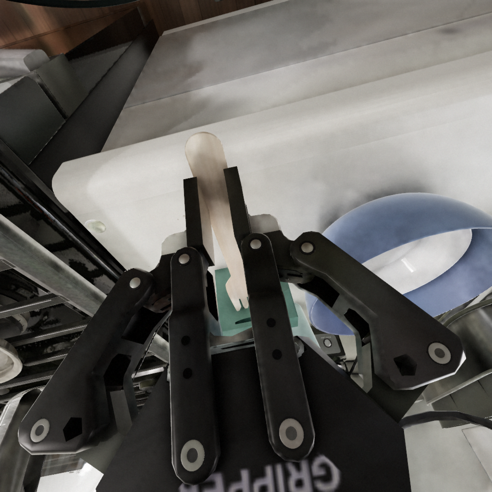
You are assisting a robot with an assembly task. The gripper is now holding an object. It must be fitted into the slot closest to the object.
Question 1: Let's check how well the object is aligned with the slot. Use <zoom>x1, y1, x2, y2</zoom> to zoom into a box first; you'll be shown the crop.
<zoom>170, 240, 280, 350</zoom>
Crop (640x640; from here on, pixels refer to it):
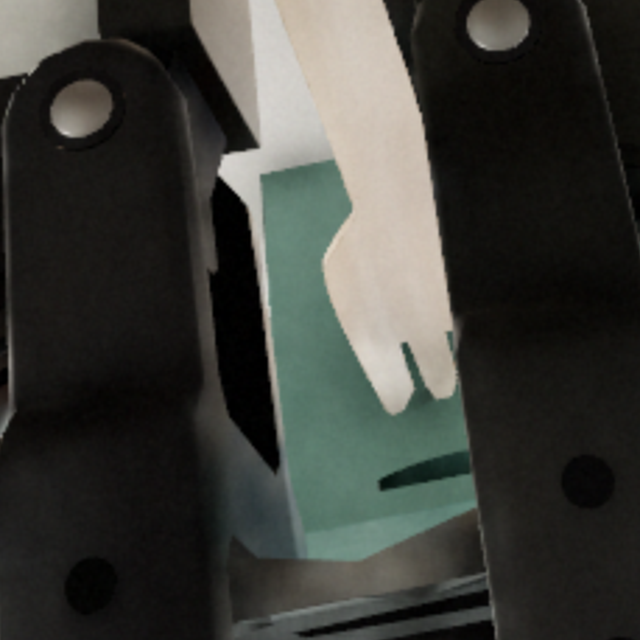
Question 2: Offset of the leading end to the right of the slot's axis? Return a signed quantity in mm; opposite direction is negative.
3
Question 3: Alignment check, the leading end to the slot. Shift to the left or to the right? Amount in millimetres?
3 mm left
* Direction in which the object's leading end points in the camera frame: [0.15, 0.64, 0.75]
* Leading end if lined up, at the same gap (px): (464, 455)
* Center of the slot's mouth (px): (466, 462)
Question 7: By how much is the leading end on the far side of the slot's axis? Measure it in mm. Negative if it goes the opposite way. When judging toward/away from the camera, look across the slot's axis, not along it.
10
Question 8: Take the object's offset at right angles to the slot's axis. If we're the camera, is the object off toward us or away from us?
away from us
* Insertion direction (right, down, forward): [0.15, 0.64, 0.75]
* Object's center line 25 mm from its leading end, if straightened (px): (443, 312)
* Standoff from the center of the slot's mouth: 2 mm
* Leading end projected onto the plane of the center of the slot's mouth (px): (468, 399)
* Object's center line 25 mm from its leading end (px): (443, 313)
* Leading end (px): (466, 392)
